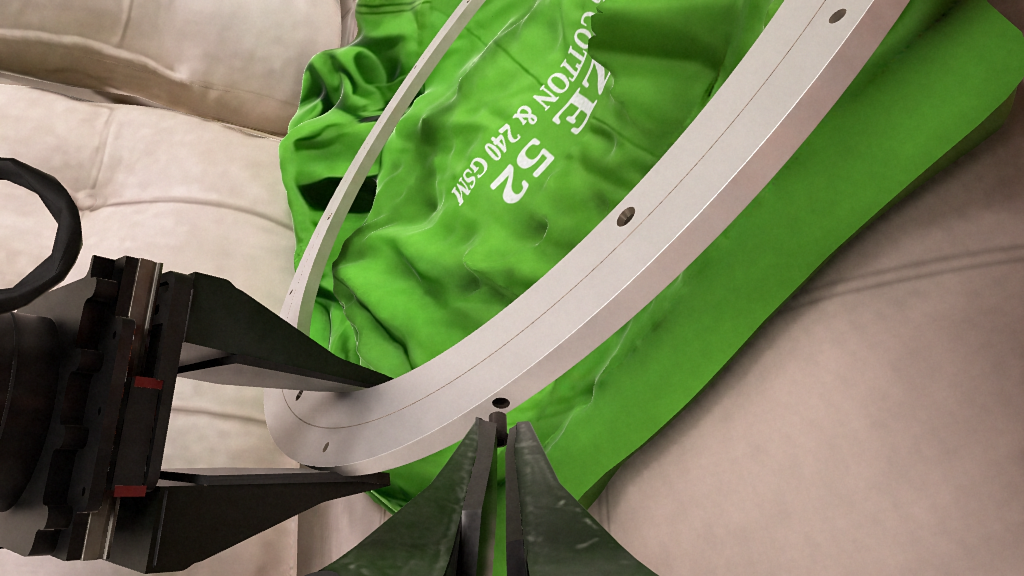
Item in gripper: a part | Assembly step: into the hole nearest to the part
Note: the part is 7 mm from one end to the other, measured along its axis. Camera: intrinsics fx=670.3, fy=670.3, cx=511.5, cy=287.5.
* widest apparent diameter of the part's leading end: 18 px
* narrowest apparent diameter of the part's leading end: 11 px
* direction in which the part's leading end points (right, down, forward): [-0.04, -0.66, 0.75]
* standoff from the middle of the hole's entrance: 9 mm
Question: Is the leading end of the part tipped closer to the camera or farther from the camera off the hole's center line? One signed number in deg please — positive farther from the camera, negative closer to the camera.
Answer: +0.8
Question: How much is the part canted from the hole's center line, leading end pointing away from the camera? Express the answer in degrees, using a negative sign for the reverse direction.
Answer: +0.8
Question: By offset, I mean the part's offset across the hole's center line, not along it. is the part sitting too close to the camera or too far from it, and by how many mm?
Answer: too close to the camera, 7 mm
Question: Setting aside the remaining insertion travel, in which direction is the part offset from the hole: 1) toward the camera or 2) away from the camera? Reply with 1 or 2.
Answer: 1
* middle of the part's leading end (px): [497, 417]
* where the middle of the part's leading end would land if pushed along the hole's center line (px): [499, 386]
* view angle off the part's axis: 52.6°
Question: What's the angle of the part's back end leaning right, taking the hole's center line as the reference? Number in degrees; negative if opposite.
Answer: +3.5
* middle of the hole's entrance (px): [501, 403]
